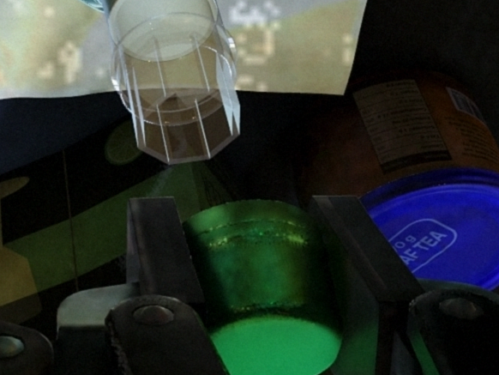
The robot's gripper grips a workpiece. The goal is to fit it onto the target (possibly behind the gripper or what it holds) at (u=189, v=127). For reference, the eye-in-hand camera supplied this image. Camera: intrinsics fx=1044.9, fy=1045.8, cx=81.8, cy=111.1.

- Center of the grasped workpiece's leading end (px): (241,245)
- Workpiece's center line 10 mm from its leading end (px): (252,300)
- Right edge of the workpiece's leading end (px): (320,231)
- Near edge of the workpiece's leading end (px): (231,200)
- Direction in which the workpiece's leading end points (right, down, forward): [-0.06, -0.74, 0.67]
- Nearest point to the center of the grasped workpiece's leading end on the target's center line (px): (223,275)
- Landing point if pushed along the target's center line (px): (204,97)

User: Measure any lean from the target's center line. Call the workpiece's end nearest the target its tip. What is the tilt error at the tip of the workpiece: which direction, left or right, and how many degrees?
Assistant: Right, 3°

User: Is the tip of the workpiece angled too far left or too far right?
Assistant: Too far right

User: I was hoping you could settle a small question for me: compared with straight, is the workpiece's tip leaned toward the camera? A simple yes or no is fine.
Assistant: Yes

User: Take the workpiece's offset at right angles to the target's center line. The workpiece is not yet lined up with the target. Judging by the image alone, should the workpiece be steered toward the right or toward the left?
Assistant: Toward the left

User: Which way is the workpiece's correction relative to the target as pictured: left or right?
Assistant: Left

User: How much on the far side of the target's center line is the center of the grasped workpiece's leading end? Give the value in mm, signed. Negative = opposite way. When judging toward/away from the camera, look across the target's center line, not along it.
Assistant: -6.7

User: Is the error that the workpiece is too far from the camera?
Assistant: No
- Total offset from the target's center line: 7.8 mm
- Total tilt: 4 deg
